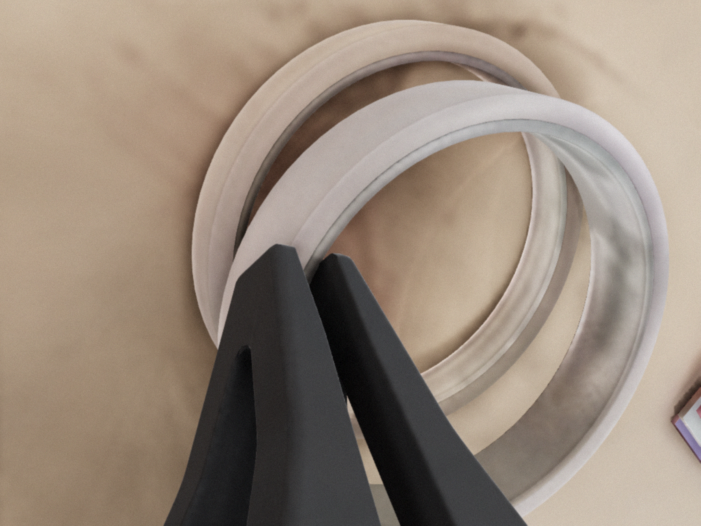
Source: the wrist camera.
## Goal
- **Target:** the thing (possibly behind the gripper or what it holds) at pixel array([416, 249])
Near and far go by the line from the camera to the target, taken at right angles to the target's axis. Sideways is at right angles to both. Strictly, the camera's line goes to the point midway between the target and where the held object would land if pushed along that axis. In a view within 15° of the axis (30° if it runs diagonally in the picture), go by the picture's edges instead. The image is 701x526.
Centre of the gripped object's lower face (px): [437, 311]
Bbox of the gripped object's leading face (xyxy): [217, 80, 612, 509]
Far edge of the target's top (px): [539, 334]
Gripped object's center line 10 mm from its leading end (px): [465, 331]
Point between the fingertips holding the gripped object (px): [293, 264]
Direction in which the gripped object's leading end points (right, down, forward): [-0.45, -0.33, 0.83]
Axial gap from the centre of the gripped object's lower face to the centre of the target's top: 0.4 cm
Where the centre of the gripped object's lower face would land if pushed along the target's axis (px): [425, 303]
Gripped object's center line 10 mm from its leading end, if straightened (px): [465, 332]
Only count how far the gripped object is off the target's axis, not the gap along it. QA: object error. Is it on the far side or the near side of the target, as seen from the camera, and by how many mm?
Far side, 10 mm
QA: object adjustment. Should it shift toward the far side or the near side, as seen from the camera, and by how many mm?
Near side, 10 mm
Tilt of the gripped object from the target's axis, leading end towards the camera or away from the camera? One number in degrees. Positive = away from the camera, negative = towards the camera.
1
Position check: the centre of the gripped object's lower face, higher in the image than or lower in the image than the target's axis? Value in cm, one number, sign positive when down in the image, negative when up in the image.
0.8
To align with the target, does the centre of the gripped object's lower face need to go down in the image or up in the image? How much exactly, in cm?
0.8 cm up
